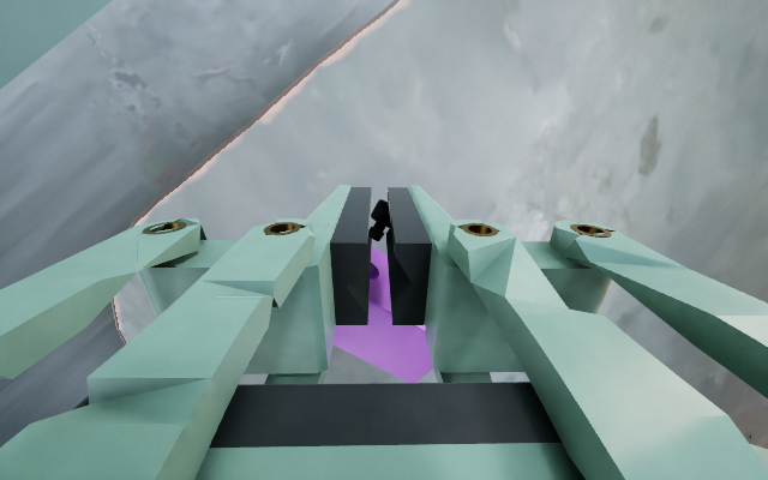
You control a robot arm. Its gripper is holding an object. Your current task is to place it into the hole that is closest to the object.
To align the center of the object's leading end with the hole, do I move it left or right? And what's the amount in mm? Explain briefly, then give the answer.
Leading end at [373, 238], hole at [367, 268]
Gap along the axis ≈ 12.6 mm
Pushed straight in, it lands at [357, 262]
Its miss has a component of 12.2 px left
Scale that way ≈ 2.54 px/mm
Offset = 12.2 / 2.54 = 4.8 mm
=> Right, 4.8 mm

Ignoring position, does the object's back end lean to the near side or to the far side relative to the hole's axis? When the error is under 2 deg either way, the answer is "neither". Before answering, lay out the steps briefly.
If it were straight, the object would be seen about 62° from end-on
It's seen about 85° from end-on
Its back end leans 85 - 62 = 23° to the far side, so its leading end points to the near side
=> Far side
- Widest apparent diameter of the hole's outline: 27 px
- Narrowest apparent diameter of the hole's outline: 15 px
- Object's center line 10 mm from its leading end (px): [385, 215]
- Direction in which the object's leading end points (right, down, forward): [-0.48, 0.87, 0.08]
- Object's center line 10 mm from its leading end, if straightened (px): [386, 218]
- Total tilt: 24 deg
